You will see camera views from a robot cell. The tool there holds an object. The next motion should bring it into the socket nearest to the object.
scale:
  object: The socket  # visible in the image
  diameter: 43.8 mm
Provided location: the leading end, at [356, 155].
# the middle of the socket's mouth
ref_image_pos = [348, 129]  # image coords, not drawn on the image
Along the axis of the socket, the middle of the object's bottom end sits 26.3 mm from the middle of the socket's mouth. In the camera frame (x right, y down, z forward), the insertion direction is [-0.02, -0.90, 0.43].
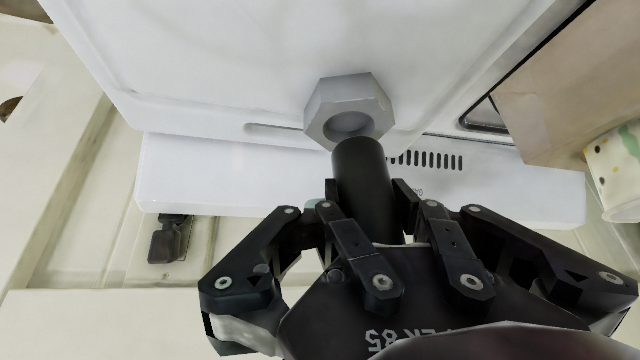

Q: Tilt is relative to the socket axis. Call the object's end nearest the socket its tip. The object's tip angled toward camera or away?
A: away
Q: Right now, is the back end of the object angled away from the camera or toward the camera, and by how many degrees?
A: Toward the camera, 15.7 degrees
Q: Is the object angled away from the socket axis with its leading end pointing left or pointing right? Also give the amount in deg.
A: Left, 2.1 degrees
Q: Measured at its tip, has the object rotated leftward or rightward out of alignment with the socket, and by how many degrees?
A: Leftward, 2.1°
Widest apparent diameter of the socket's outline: 53 px
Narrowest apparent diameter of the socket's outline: 32 px
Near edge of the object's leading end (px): [354, 134]
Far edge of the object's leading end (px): [358, 173]
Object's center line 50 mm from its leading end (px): [365, 208]
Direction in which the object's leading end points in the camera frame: [-0.01, -0.75, 0.66]
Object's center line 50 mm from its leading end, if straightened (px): [363, 217]
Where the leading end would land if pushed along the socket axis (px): [354, 128]
